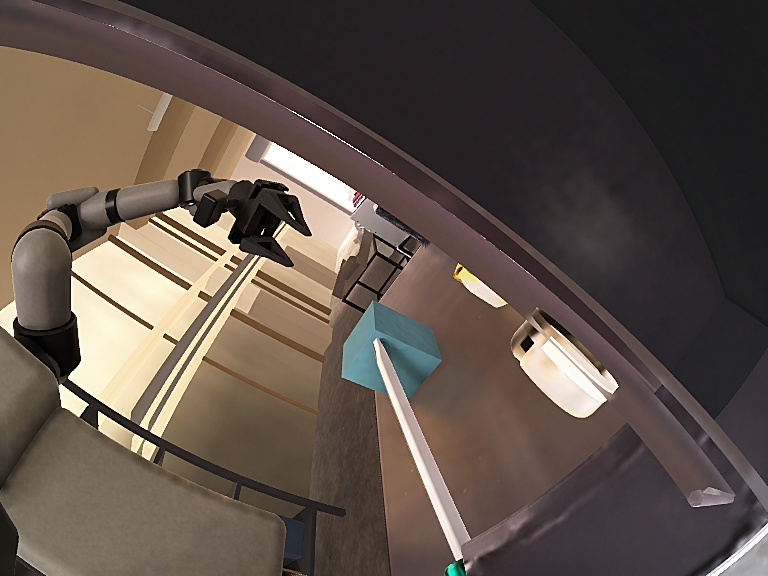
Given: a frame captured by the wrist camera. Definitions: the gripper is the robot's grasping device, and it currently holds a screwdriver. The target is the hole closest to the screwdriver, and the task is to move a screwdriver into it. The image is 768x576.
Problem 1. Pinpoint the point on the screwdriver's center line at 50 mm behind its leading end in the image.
(396, 398)
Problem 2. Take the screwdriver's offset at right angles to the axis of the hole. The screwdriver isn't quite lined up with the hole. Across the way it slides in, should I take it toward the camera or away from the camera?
away
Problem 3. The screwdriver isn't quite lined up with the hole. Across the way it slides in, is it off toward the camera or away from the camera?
toward
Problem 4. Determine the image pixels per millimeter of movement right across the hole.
1.6
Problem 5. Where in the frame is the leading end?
(375, 340)
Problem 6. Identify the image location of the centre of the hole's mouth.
(381, 347)
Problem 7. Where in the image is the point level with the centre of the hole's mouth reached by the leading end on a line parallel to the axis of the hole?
(374, 336)
